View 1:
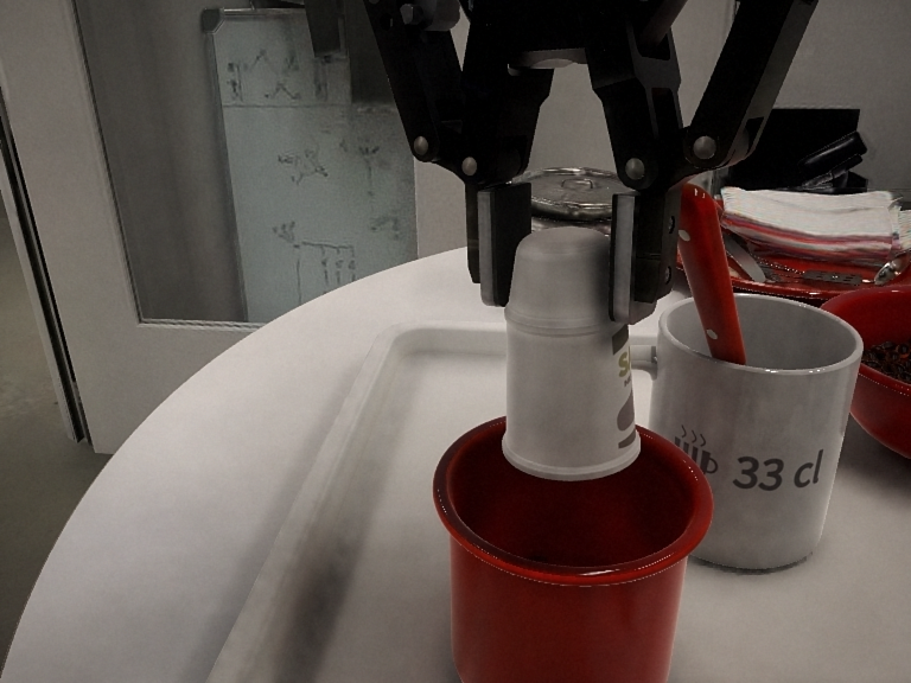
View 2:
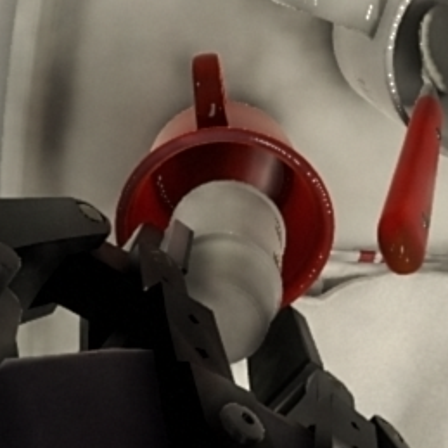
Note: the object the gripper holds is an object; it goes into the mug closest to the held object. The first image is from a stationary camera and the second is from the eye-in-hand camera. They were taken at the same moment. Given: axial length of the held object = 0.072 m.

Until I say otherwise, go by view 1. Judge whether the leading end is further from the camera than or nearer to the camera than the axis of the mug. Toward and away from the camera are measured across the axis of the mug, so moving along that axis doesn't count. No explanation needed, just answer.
further

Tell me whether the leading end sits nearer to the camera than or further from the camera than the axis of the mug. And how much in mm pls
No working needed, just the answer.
further, 5.4 mm

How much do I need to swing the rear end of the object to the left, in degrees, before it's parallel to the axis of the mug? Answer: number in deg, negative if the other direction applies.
-4

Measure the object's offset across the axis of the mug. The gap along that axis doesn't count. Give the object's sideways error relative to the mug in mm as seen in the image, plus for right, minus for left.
-0.8 mm

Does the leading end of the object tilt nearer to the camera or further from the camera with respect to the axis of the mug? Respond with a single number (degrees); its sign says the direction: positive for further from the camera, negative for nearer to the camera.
-4

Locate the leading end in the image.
(570, 445)

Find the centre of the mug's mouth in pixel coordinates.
(571, 480)

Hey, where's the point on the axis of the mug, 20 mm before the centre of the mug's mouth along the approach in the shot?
(574, 429)

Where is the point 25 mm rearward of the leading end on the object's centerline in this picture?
(568, 377)

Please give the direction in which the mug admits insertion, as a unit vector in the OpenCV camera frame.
[0.02, 0.90, 0.43]

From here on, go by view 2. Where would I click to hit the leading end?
(226, 236)

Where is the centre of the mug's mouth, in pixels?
(225, 237)

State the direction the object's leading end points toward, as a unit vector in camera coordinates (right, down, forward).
[0.00, -0.32, 0.95]

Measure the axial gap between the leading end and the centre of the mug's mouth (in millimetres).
10.3 mm

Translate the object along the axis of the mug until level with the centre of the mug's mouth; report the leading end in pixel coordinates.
(226, 225)

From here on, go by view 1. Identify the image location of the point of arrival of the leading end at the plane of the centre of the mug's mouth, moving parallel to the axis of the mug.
(569, 471)

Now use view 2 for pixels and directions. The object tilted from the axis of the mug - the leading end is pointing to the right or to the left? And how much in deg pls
right, 3°

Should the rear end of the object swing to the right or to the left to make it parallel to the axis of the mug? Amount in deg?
right, 3°
